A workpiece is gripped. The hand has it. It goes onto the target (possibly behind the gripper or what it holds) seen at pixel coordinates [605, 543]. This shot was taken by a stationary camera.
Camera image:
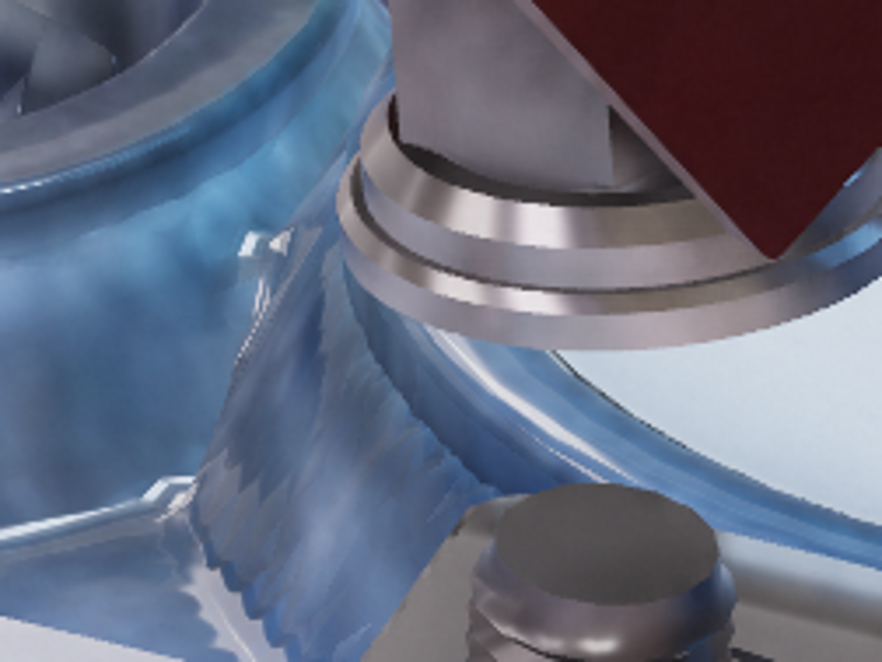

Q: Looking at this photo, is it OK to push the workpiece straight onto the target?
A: No. Tilt the workpiece's top 7° right and 4° to the near side, pivoting on its leading end. Then push it straight on.
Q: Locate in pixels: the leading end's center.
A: (632, 217)
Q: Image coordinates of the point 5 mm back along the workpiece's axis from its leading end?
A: (626, 135)
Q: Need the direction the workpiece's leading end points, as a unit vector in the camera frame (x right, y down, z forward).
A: [0.11, 0.90, 0.42]
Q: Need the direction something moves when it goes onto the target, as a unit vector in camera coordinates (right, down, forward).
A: [-0.01, 0.86, 0.51]
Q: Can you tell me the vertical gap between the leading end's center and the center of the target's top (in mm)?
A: 21.2 mm
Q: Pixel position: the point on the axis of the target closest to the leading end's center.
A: (629, 217)
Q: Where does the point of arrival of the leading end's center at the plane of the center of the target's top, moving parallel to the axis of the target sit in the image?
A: (608, 543)
